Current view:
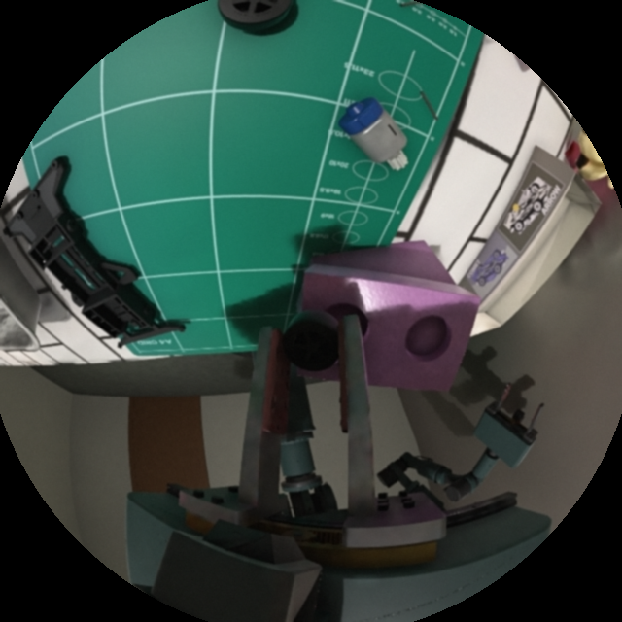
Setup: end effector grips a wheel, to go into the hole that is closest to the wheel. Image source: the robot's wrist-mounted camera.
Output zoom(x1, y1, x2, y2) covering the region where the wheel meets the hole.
zoom(220, 230, 400, 410)
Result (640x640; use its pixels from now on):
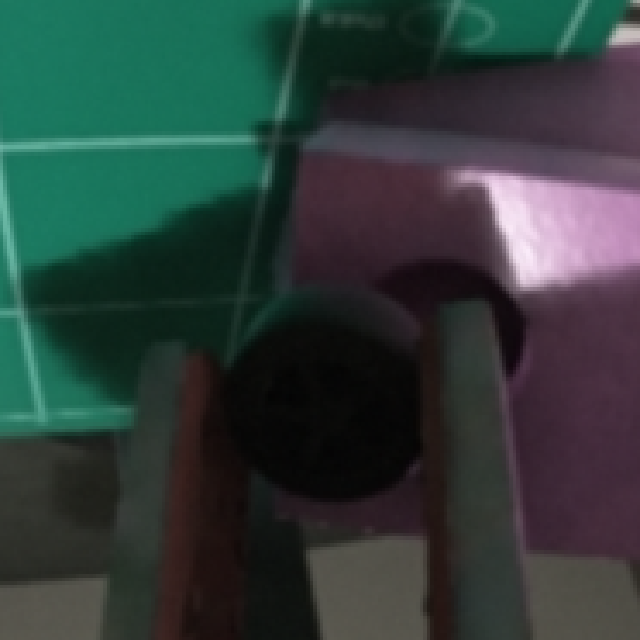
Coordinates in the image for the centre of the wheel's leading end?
(340, 372)
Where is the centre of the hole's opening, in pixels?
(435, 351)
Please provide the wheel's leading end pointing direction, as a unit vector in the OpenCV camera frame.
[0.18, -0.37, 0.91]
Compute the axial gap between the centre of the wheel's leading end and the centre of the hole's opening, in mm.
14.6
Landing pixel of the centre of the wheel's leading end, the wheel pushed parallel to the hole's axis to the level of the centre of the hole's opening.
(354, 328)
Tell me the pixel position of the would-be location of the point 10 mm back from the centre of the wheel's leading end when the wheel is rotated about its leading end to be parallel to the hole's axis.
(327, 409)
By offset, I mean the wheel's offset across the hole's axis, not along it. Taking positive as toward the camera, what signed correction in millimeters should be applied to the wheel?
-0.9 mm
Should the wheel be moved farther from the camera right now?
Yes
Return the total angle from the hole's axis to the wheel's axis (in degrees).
3.4
